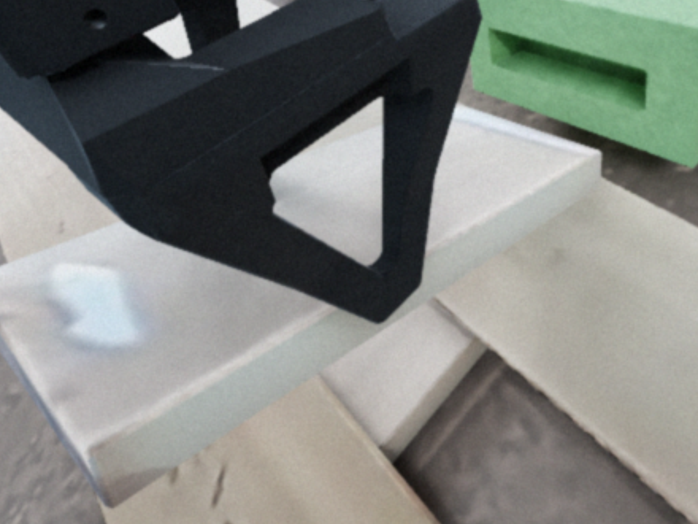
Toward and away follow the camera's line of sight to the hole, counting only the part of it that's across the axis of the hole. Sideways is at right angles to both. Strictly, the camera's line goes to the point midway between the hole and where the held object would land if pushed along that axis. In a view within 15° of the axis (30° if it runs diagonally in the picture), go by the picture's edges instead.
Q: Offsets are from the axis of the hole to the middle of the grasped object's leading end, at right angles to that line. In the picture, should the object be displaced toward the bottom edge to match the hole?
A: No

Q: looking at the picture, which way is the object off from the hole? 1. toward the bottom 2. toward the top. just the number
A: 1

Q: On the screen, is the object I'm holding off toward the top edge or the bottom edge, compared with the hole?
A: bottom

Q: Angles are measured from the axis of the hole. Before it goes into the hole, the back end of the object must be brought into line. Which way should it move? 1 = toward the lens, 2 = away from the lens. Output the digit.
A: 2

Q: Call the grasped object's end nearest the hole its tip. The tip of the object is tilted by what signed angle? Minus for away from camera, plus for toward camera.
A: -5°

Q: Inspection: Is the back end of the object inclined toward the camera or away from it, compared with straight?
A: The back end is inclined 5° toward the camera.

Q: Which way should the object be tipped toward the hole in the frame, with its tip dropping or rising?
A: rising

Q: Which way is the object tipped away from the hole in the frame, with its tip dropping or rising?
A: dropping

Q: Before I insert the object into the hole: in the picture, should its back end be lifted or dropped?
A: Dropped

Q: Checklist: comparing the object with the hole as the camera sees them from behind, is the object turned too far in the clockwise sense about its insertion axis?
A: No

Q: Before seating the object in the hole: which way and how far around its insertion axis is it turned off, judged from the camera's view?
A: counterclockwise 2°

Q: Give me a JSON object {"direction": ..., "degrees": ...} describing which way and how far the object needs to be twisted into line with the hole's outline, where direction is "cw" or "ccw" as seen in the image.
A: {"direction": "cw", "degrees": 2}

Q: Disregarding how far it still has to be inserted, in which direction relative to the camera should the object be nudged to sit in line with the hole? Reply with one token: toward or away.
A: toward
